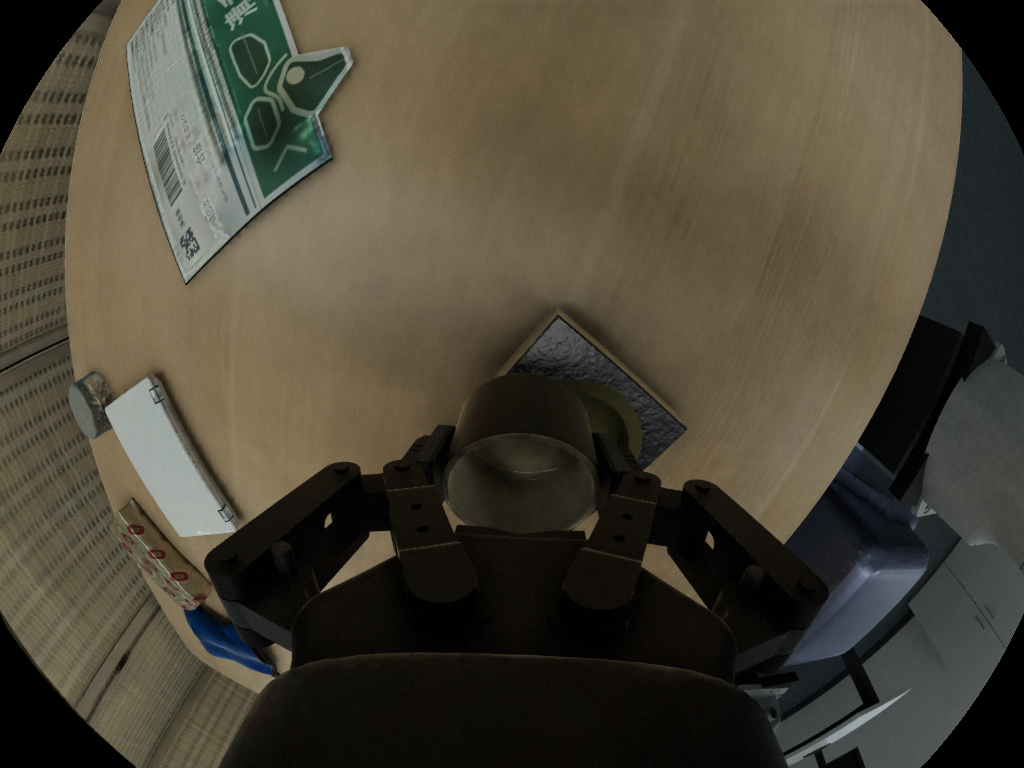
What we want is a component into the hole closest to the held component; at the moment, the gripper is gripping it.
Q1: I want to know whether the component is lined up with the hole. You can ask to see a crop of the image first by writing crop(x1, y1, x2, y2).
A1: crop(340, 230, 740, 630)
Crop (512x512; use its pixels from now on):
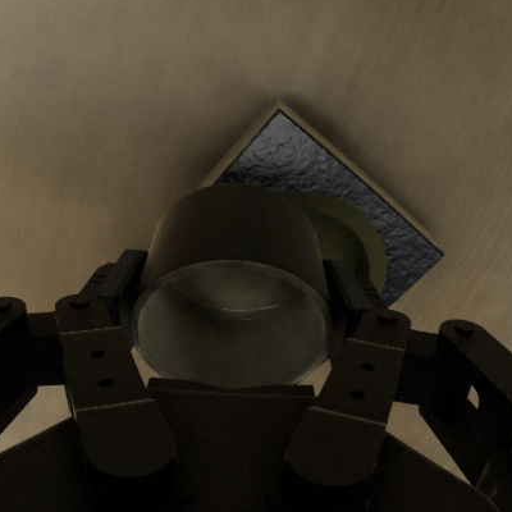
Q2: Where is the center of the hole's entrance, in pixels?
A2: (295, 278)
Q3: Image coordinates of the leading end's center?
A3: (235, 252)
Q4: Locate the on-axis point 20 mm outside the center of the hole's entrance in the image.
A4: (300, 308)
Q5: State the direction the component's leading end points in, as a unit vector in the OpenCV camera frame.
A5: [0.05, -0.53, 0.85]
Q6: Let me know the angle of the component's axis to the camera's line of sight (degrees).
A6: 38.4°
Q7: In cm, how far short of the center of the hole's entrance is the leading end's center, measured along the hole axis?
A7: 1.71 cm
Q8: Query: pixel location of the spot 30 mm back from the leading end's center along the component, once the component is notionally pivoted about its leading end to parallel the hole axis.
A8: (232, 304)
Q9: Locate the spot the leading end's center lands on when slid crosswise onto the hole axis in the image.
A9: (299, 304)
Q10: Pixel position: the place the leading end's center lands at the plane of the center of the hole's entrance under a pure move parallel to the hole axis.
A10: (236, 229)
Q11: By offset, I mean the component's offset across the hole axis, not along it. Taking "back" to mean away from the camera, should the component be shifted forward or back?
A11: back
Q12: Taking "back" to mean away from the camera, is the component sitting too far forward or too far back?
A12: too far forward
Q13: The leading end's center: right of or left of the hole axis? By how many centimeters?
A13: left, 2.09 cm
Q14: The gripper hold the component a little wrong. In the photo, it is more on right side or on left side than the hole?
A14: Left side
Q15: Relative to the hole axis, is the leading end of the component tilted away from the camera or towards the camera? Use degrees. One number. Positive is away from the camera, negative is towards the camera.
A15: -9.0
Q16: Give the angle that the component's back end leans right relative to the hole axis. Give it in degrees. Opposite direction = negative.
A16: -1.1
